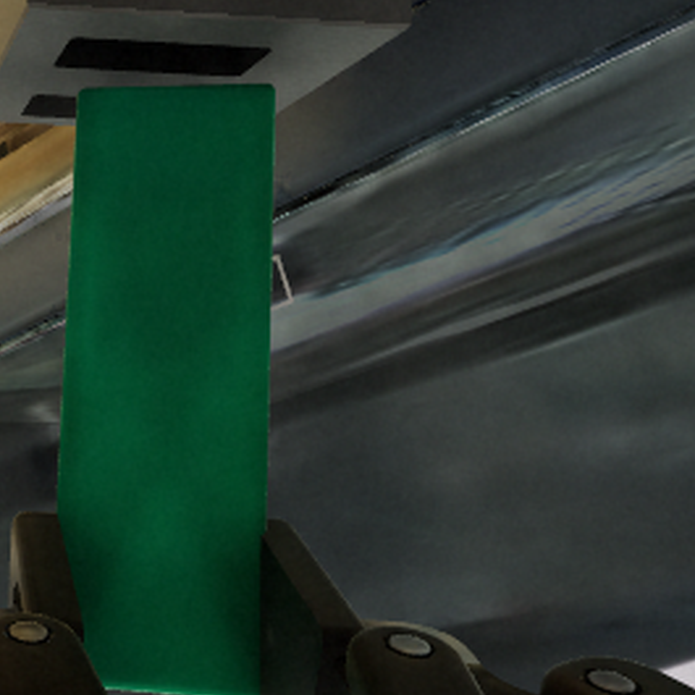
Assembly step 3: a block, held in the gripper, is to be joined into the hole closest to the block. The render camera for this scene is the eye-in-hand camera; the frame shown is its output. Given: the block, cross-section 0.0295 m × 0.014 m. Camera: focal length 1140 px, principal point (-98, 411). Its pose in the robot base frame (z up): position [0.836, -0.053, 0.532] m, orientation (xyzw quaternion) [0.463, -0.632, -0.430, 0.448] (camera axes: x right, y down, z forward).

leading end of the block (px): (174, 102)
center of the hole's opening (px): (159, 58)
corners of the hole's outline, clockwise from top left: (71, 36), (275, 48), (239, 77), (51, 67)
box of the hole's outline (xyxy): [51, 36, 275, 77]
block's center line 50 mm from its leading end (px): (162, 415)
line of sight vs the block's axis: 65 degrees
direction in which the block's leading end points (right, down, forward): [0.07, -0.98, 0.16]
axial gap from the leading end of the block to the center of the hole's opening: 5.7 mm
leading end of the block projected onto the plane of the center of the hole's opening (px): (175, 66)
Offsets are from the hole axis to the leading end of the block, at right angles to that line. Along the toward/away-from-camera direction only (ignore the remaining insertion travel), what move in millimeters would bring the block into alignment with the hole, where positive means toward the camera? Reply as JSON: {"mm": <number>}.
{"mm": 4.4}
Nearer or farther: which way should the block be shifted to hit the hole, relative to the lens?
Nearer
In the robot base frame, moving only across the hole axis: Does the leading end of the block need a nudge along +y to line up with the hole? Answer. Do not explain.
yes
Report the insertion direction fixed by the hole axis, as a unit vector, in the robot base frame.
[0.20, -0.24, -0.95]
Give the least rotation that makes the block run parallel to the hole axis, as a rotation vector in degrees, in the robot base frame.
[0, -10, 2]
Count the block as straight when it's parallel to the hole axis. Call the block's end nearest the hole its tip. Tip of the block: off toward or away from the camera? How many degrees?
Away, 10°
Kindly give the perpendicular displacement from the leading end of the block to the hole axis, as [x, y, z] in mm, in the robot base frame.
[4.2, 2.8, 0.2]
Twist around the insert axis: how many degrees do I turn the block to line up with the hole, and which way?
16°, clockwise
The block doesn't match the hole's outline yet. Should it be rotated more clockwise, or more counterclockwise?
It should be rotated more clockwise.
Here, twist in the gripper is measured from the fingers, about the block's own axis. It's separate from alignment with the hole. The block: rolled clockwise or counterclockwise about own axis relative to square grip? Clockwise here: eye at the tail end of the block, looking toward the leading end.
counterclockwise
